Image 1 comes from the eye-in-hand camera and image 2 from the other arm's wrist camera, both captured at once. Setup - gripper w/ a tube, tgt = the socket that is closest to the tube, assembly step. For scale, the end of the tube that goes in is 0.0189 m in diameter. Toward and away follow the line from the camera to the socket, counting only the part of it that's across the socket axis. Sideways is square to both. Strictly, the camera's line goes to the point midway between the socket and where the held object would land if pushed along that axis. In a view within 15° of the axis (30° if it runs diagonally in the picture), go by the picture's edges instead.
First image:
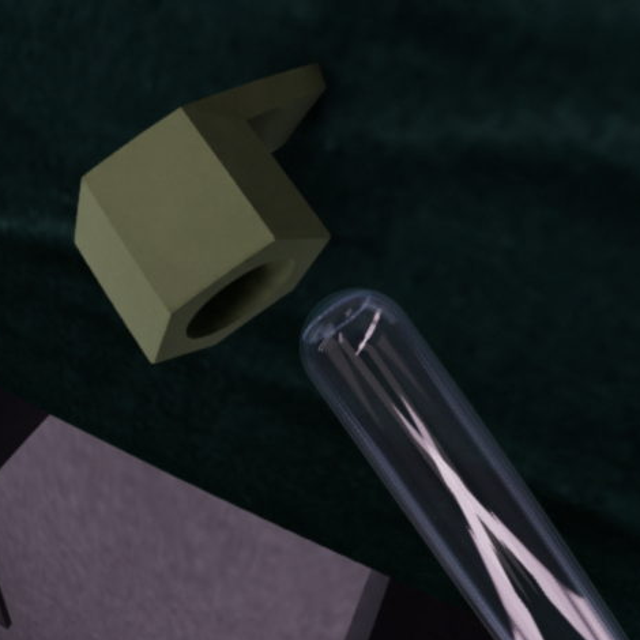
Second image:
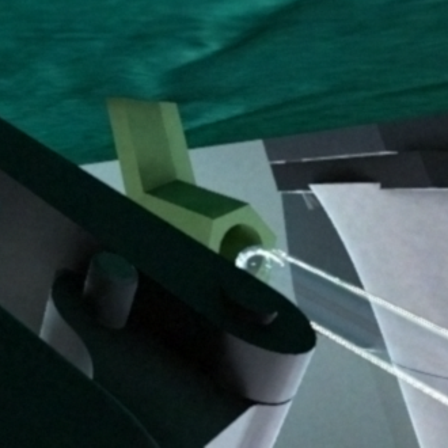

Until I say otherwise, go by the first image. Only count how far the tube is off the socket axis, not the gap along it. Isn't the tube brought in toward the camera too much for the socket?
Yes
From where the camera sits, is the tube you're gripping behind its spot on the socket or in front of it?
In front
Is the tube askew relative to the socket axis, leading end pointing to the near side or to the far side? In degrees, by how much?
far side, 5°
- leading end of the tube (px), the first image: (325, 300)
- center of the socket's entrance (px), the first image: (240, 299)
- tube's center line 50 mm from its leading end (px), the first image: (499, 547)
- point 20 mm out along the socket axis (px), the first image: (302, 388)
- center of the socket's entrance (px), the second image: (241, 252)
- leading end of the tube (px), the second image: (244, 260)
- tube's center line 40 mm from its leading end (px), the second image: (377, 330)
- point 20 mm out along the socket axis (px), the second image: (300, 277)
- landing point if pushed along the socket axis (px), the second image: (214, 247)
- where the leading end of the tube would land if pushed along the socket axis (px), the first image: (289, 250)
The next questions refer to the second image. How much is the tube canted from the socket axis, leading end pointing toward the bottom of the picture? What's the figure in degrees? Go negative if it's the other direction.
-5
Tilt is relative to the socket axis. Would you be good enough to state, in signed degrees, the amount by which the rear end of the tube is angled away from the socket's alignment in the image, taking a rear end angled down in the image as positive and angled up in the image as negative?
+5°
